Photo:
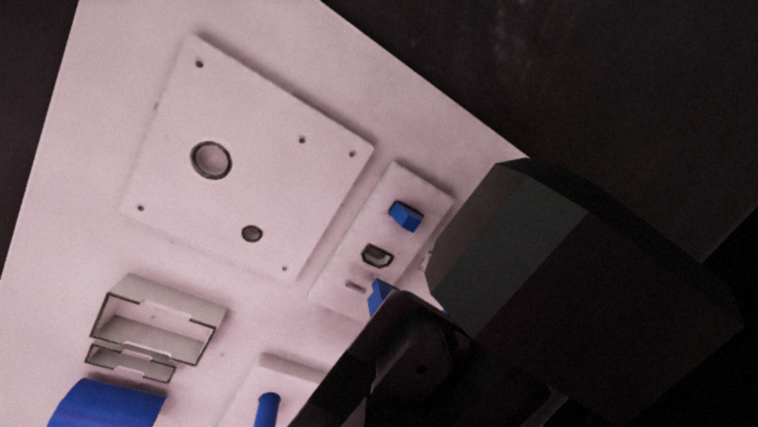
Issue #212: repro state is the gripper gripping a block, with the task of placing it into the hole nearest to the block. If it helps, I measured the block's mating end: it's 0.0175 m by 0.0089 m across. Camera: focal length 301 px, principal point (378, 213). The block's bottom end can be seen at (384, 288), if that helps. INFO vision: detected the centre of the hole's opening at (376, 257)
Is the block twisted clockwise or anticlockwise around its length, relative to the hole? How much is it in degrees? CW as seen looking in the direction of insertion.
Clockwise, 4°
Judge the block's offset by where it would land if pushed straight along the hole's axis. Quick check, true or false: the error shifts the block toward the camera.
False
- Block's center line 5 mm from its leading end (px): (385, 293)
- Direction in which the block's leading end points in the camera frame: [-0.14, -0.38, 0.91]
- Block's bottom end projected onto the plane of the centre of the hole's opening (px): (377, 263)
